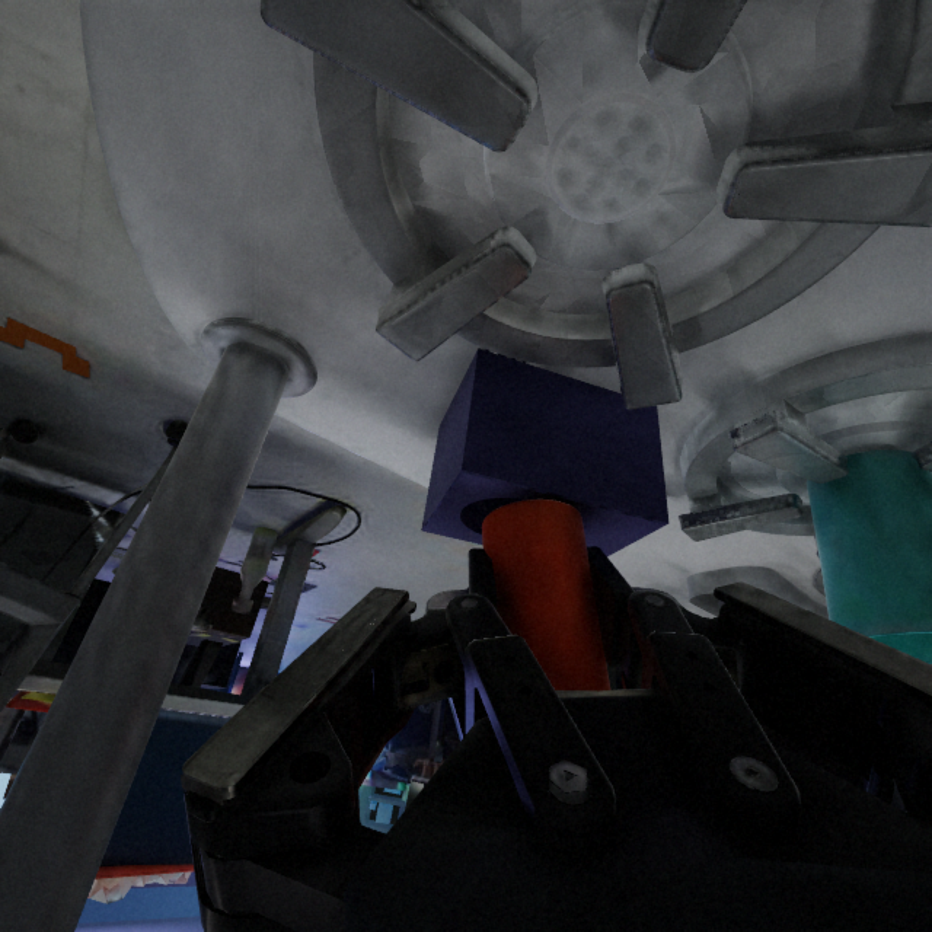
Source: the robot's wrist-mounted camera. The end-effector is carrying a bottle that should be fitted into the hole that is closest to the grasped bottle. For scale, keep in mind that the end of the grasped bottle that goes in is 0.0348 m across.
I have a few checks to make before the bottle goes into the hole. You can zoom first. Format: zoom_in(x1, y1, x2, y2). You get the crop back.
zoom_in(440, 430, 710, 700)
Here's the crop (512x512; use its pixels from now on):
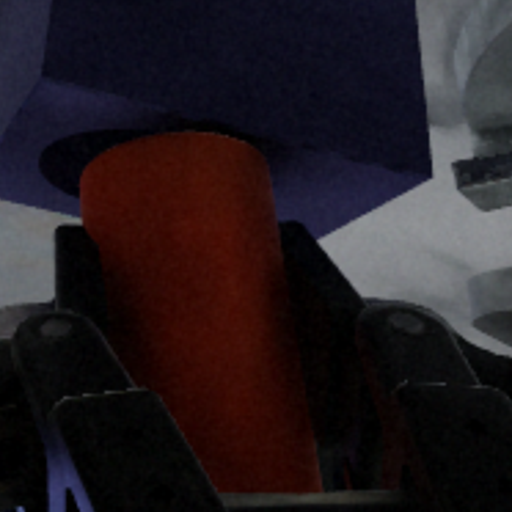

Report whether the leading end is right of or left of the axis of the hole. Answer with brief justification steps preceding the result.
Leading end at (172, 172), hole at (134, 173)
Gap along the axis ≈ 2.5 mm
Pushed straight in, it lands at (173, 160)
Its miss has a component of 38.2 px right
Scale that way ≈ 5.28 px/mm
Offset = 38.2 / 5.28 = 7.2 mm
Final answer: right

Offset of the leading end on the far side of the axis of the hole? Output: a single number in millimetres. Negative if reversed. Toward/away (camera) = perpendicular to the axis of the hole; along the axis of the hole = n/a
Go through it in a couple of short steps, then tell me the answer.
Leading end at (172, 172), hole at (134, 173)
Gap along the axis ≈ 2.5 mm
Pushed straight in, it lands at (173, 160)
Its miss has a component of 16.4 px towards the camera
Scale that way ≈ 2.21 px/mm
Offset = 16.4 / 2.21 = 7.4 mm
Final answer: -7.4

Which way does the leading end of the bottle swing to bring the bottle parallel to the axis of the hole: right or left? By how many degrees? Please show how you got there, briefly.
Leading end at (172, 172)
50 mm back along its center line: (203, 461)
If it were straight, that would be at (157, 461)
The difference has a component of 46.2 px right
At about 6.43 px/mm, that's 46.2 / 6.43 = 7.2 mm
Its tail end leans asin(7.2 / 50) = 8° that way, so its leading end points left
Final answer: right, 8°
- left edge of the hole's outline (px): (38, 166)
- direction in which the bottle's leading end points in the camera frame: [-0.03, -0.85, 0.53]
